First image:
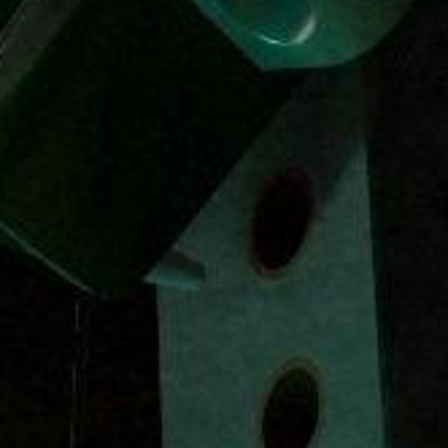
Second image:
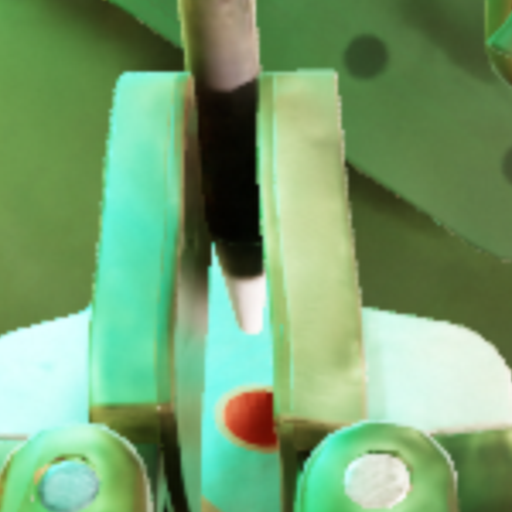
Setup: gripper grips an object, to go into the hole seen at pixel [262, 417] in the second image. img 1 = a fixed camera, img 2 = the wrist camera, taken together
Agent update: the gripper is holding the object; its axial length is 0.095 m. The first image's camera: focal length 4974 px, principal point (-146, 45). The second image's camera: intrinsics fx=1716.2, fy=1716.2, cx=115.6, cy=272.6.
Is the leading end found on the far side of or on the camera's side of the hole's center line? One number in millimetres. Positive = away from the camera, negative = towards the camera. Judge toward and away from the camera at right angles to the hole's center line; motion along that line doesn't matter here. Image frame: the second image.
6.9
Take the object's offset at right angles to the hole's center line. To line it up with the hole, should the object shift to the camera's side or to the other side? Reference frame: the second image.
the camera's side
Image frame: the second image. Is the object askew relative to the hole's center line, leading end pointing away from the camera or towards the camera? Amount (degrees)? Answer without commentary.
towards, 1 deg
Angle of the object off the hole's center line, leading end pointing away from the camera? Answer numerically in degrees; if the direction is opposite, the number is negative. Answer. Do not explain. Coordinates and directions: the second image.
-1
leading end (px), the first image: (199, 276)
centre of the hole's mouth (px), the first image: (281, 223)
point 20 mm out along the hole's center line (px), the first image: (102, 149)
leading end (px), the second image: (249, 327)
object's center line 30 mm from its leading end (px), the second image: (224, 80)
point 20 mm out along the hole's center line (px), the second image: (244, 266)
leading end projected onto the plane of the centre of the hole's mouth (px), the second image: (254, 371)
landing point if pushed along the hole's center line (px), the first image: (253, 297)
